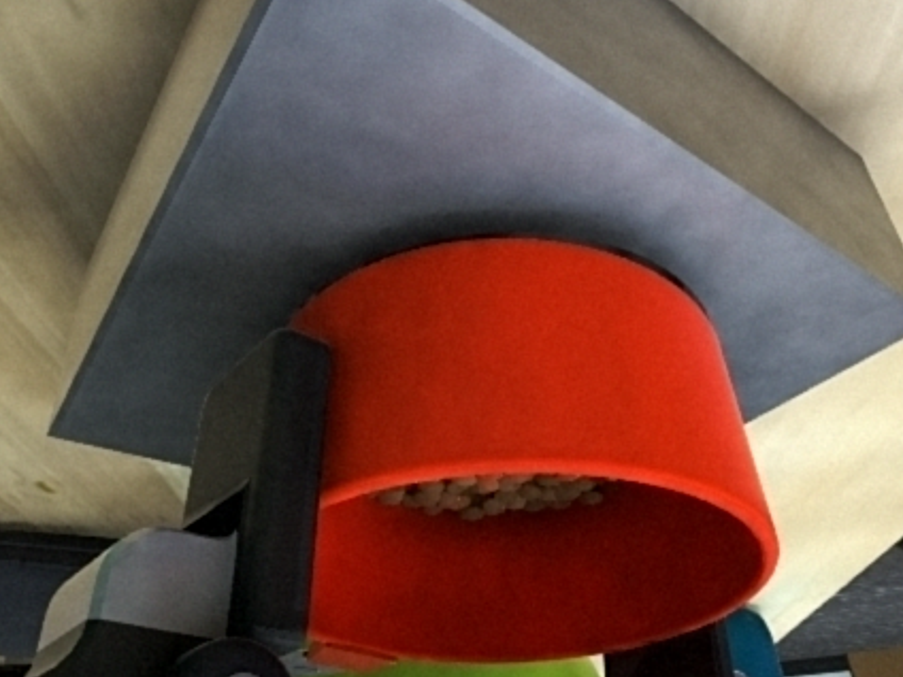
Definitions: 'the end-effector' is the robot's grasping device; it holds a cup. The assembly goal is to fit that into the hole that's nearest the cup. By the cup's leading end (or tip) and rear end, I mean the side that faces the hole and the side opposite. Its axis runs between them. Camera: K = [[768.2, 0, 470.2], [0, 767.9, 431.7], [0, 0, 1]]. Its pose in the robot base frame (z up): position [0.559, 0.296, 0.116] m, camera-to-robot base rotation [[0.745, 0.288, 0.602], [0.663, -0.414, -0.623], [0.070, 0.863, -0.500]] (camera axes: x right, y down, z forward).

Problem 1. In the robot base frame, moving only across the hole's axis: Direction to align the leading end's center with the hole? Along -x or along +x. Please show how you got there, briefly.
Move right ≈ -0.5 mm, along [0.69, 0.72, 0.00]
Move farther from the camera ≈ 9.6 mm, along [0.72, -0.69, 0.00]
x: -0.5 × 0.69 + 9.6 × 0.72 = 6.6 mm
Final answer: +x

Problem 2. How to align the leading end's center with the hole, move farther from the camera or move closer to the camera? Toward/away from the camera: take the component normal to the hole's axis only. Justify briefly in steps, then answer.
Leading end at (494, 397), hole at (490, 390)
Gap along the axis ≈ 7.6 mm
Pushed straight in, it lands at (490, 359)
Its miss has a component of 30.9 px closer to the camera
Scale that way ≈ 3.21 px/mm
Offset = 30.9 / 3.21 = 9.6 mm
Final answer: farther

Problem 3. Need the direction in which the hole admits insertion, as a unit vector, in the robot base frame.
[0.00, 0.00, -1.00]

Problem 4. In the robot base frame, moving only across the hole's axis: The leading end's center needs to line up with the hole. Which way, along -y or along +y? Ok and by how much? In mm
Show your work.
Move right ≈ -0.5 mm, along [0.69, 0.72, 0.00]
Move farther from the camera ≈ 9.6 mm, along [0.72, -0.69, 0.00]
y: -0.5 × 0.72 + 9.6 × -0.69 = -7.0 mm
Final answer: -y, 7.0 mm

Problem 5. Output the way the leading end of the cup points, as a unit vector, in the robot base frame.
[0.06, 0.01, -1.00]

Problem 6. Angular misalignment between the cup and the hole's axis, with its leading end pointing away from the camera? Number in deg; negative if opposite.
2

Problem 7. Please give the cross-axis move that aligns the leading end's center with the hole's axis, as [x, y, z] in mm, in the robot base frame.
[6.6, -7.0, 0.0]

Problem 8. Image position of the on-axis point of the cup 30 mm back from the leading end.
(502, 569)

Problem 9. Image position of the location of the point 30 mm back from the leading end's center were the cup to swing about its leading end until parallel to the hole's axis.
(512, 571)
